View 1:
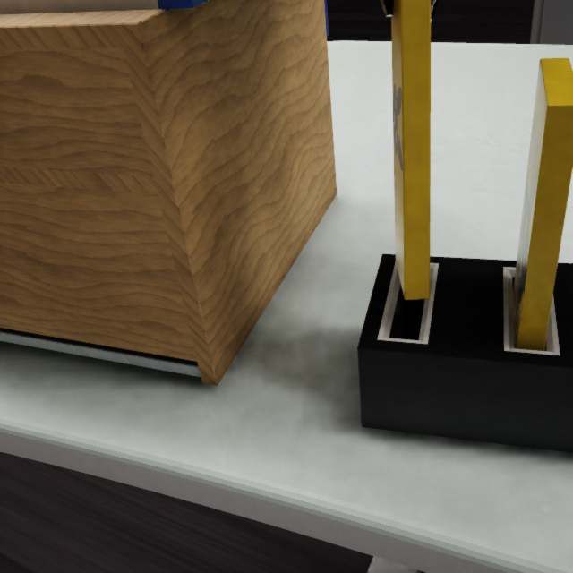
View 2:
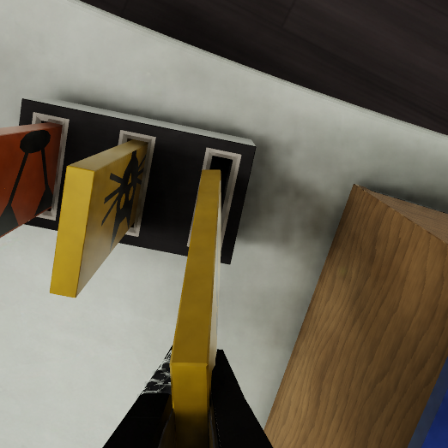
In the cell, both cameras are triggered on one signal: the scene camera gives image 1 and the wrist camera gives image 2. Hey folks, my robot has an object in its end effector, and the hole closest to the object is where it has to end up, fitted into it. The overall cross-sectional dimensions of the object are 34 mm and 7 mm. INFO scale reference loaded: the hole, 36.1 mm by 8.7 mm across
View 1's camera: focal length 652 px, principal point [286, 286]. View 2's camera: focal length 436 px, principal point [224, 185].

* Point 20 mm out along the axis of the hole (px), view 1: [410, 242]
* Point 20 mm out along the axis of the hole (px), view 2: [211, 214]
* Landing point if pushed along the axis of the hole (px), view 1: [411, 295]
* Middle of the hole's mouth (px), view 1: [410, 298]
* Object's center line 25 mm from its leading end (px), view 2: [208, 244]
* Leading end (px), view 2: [211, 209]
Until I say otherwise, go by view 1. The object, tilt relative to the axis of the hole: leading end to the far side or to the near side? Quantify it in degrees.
14 deg to the near side
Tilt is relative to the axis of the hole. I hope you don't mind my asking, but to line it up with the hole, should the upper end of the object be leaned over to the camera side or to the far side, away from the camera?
Camera side
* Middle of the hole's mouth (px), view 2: [213, 201]
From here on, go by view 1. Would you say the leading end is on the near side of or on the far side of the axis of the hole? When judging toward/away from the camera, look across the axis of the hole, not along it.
Far side
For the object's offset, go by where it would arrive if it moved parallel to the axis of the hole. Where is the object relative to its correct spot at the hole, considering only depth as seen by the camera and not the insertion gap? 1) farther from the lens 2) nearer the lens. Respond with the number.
1
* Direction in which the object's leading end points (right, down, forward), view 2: [0.02, -0.41, 0.91]
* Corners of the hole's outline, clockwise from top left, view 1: [400, 264], [432, 266], [422, 339], [384, 336]
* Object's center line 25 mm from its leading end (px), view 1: [410, 197]
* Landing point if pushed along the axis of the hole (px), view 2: [212, 206]
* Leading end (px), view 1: [411, 278]
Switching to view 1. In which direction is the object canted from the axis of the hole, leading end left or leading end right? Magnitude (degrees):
1 deg right
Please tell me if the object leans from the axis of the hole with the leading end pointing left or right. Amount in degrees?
1 deg right
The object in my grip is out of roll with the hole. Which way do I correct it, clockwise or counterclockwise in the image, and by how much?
Clockwise, by 11°.
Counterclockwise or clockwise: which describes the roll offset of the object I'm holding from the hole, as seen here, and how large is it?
Counterclockwise, 11°.
